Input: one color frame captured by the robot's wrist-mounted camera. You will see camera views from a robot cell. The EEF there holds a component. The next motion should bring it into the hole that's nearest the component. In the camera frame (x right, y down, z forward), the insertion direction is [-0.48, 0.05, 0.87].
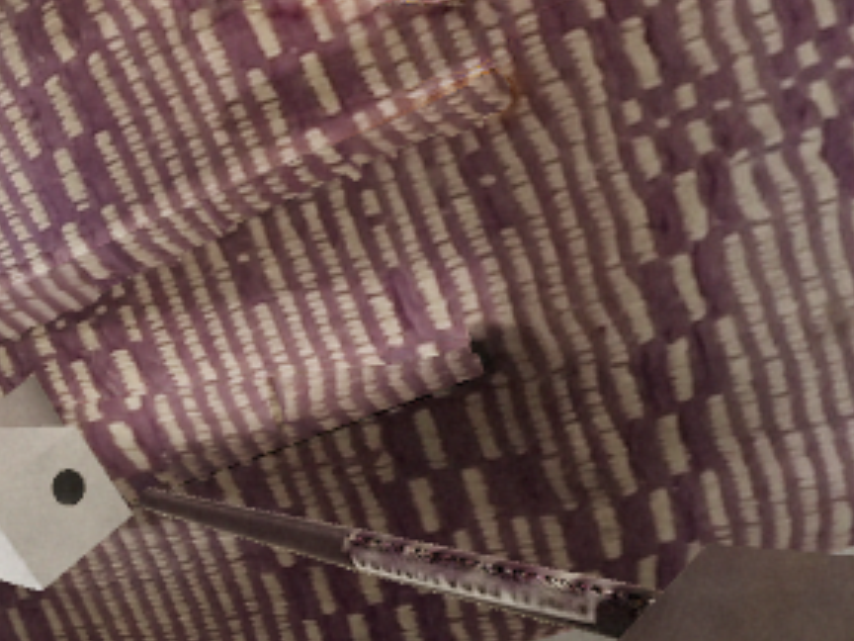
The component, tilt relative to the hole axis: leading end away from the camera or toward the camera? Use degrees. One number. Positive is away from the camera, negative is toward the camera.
-4
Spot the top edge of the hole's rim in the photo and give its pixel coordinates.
[70, 470]
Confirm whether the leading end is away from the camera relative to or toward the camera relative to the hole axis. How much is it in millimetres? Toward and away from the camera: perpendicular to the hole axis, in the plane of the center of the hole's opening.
8.4 mm away
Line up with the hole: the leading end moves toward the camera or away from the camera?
Toward
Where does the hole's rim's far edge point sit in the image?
[84, 488]
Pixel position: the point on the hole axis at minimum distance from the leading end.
[96, 489]
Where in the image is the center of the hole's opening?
[68, 487]
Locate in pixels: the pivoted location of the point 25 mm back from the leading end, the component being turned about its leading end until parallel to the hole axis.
[224, 504]
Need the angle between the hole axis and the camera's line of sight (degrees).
24
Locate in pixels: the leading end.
[143, 497]
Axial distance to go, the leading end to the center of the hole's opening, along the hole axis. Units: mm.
10.8 mm
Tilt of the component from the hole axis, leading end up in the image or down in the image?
Up
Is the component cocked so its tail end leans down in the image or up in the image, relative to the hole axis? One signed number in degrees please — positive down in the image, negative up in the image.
5
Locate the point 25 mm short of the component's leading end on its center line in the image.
[233, 519]
